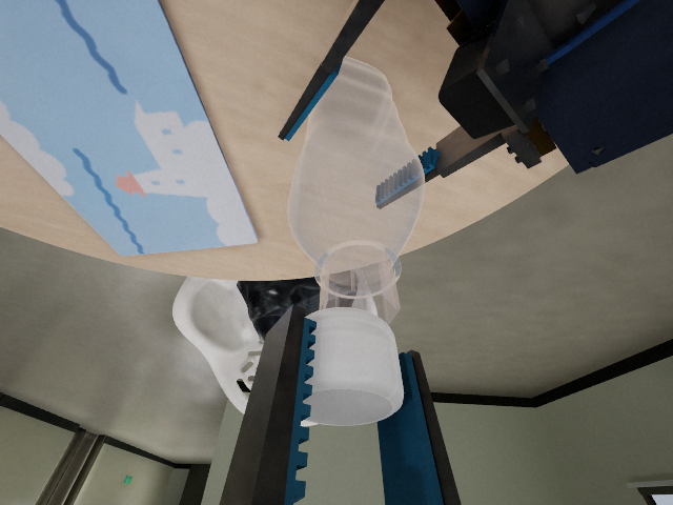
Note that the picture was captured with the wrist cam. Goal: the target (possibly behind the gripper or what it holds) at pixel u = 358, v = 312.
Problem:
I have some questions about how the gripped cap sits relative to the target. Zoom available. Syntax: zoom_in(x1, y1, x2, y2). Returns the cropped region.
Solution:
zoom_in(200, 240, 430, 470)
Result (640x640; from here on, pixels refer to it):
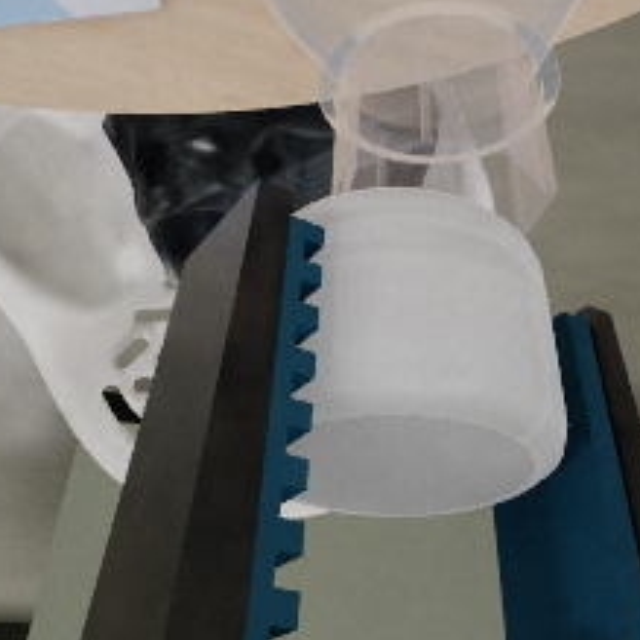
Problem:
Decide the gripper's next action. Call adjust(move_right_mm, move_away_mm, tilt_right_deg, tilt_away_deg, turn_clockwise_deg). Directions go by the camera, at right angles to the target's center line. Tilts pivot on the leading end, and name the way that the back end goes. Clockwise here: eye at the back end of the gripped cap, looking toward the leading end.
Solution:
adjust(5.9, -0.5, 0, 4, 0)
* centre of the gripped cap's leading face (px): [394, 262]
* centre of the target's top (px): [442, 202]
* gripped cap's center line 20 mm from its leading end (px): [395, 450]
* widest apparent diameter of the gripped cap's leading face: 276 px
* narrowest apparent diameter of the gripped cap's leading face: 149 px
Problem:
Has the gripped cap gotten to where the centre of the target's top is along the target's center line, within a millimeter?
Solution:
no
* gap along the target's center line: 7.4 mm
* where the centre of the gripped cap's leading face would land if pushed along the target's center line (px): [393, 206]
